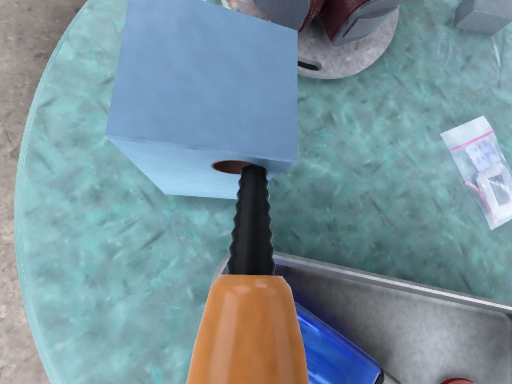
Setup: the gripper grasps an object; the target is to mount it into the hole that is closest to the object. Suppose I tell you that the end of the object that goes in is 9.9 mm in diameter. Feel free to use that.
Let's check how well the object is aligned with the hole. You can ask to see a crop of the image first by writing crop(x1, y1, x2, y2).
crop(160, 134, 410, 384)
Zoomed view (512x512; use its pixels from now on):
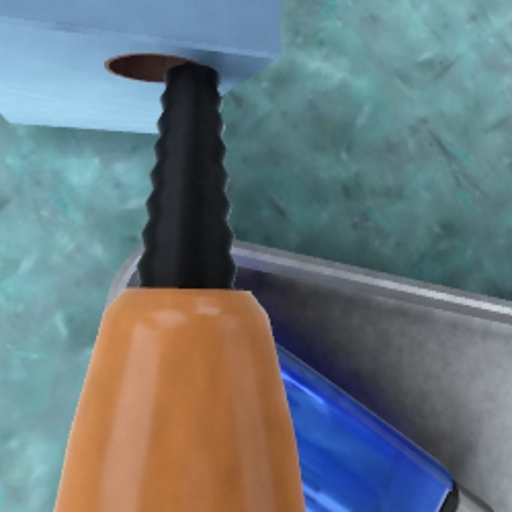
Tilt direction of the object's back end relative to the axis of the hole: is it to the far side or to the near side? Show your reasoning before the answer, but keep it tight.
If it were straight, the object would be seen about 74° from end-on
It's seen about 61° from end-on
Its back end leans 74 - 61 = 13° to the near side, so its leading end points to the far side
So: Near side
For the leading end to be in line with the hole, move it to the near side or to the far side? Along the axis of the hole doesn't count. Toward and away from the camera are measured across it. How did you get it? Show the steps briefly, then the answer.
Leading end at [192, 75], hole at [155, 69]
Gap along the axis ≈ 1.1 mm
Pushed straight in, it lands at [192, 65]
Its miss has a component of 6.1 px to the near side
Scale that way ≈ 2.4 px/mm
Offset = 6.1 / 2.4 = 2.5 mm
So: Far side
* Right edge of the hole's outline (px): [202, 72]
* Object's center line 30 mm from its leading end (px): [183, 368]
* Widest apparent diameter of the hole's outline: 93 px
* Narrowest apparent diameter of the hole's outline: 27 px
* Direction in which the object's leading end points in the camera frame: [0.02, -0.92, 0.39]
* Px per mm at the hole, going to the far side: 2.3
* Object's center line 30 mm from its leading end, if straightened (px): [181, 349]
